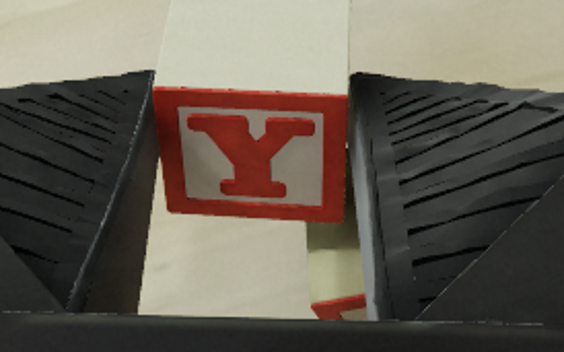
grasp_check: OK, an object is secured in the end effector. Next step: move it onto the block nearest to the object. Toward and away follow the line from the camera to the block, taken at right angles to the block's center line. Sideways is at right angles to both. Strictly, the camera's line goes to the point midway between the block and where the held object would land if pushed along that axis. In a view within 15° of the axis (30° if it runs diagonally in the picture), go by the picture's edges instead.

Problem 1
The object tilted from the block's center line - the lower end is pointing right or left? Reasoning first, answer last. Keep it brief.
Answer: Lower end at [261, 151]
20 mm back along its center line: [258, 67]
If it were straight, that would be at [213, 85]
The difference has a component of 46.6 px right
At about 6.14 px/mm, that's 46.6 / 6.14 = 7.6 mm
Its top leans asin(7.6 / 20) = 22° that way, so its lower end points left
Answer: Left

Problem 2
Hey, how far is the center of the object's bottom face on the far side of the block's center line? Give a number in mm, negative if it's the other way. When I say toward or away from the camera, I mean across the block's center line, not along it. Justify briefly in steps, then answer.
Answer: Lower end at [261, 151], block at [385, 211]
Gap along the axis ≈ 13.0 mm
Pushed straight on, it lands at [288, 189]
Its miss has a component of 72.2 px away from the camera
Scale that way ≈ 4.67 px/mm
Offset = 72.2 / 4.67 = 15.5 mm
Answer: 15.5

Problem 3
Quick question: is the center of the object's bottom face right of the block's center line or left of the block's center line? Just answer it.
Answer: Left

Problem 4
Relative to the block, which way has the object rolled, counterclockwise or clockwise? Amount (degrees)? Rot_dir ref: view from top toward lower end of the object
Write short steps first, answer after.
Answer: Across its lower end, its midline runs from [178, 146] to [345, 155]
Matched to the block, that would run from [178, 151] to [345, 150]
So it's rolled about 4° clockwise
Answer: Clockwise, 4°

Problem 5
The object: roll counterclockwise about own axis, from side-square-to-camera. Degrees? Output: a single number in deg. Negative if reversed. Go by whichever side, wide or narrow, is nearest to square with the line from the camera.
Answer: -6

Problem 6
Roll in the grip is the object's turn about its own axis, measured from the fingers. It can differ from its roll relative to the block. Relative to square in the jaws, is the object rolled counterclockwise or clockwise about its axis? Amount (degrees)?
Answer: Clockwise, 4°

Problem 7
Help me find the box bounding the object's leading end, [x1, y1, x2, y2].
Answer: [166, 87, 347, 224]

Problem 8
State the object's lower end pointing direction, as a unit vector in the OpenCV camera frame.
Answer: [0.08, 0.76, 0.65]
